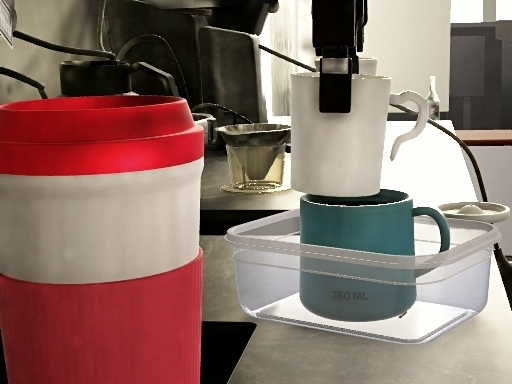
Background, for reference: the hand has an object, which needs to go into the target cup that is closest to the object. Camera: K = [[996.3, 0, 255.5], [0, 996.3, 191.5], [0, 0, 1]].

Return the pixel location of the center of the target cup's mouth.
(356, 196)

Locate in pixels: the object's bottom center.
(334, 189)

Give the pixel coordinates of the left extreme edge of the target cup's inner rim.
(304, 197)

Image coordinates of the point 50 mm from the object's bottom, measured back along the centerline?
(338, 121)

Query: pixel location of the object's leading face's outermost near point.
(334, 196)

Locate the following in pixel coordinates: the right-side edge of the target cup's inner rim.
(408, 195)

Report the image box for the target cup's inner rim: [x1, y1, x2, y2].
[304, 187, 408, 205]

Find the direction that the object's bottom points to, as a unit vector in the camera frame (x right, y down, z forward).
[-0.04, 0.98, 0.17]

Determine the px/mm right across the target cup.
1.4

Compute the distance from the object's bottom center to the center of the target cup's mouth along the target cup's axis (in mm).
4.3 mm

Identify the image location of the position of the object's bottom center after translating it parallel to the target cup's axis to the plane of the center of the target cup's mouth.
(334, 195)

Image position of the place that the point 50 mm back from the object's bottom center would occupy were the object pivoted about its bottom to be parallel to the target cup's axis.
(333, 121)

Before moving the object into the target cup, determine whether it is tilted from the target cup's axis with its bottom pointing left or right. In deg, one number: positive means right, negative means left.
-4

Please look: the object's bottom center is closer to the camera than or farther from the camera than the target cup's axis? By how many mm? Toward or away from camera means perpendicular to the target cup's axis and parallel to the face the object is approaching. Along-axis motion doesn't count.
Can't tell exactly from this view: probably between 0.0 mm and 18.0 mm farther. I'd look again from closer, or from another side.
